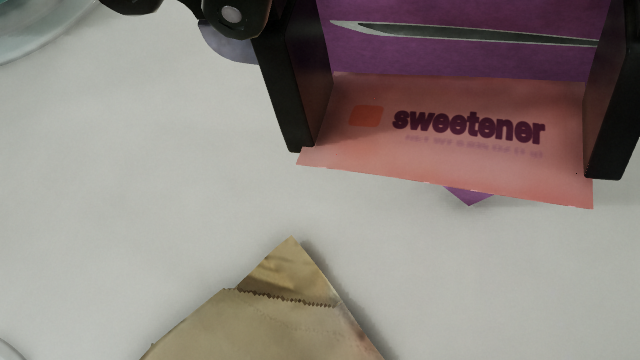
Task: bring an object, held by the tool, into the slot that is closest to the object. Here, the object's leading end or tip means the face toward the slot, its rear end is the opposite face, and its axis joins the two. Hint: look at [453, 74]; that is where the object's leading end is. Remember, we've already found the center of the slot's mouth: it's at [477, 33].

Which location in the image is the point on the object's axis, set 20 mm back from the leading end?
[443, 137]
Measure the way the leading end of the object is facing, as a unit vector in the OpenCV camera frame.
[0.24, -0.82, 0.53]
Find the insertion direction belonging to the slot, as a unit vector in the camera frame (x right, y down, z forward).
[0.24, -0.89, 0.38]
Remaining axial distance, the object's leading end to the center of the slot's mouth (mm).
15.0 mm
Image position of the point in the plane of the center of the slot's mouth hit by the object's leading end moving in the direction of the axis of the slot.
[461, 27]
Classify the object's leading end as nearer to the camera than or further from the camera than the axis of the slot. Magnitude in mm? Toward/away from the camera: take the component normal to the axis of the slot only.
Nearer, 1.9 mm
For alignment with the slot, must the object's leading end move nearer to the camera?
No
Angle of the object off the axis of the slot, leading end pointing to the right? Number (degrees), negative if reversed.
-1.3
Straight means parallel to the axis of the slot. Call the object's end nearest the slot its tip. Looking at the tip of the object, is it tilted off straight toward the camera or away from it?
Away
